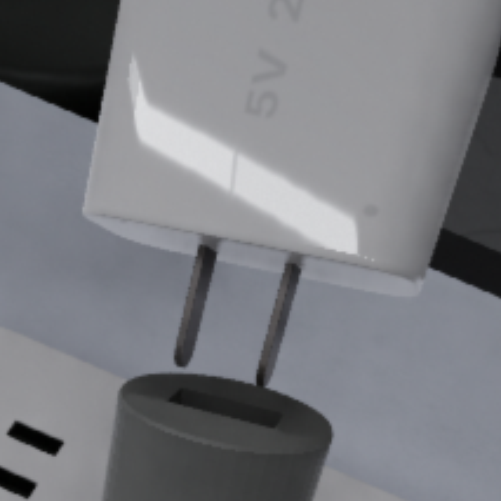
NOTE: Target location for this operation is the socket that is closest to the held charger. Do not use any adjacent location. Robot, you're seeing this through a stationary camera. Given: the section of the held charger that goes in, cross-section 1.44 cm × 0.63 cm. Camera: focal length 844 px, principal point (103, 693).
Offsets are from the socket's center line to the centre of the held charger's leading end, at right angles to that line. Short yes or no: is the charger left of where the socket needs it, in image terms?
Yes
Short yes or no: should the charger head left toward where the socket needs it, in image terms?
No
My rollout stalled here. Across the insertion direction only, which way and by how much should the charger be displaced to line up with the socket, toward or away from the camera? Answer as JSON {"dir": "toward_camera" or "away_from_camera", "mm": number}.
{"dir": "toward_camera", "mm": 3.7}
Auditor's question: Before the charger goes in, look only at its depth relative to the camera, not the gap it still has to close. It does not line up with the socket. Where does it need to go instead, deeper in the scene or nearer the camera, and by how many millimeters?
Nearer the camera, 3.7 mm
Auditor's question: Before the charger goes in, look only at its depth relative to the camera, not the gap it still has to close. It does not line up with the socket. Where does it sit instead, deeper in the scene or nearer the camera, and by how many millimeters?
Deeper in the scene, 3.7 mm
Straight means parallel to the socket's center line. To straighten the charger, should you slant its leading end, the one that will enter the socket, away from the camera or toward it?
away
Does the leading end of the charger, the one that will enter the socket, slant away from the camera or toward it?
toward
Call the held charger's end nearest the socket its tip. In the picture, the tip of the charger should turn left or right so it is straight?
right
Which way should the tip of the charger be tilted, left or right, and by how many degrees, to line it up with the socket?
Right, 2 degrees
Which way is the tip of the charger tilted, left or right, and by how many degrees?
Left, 2 degrees
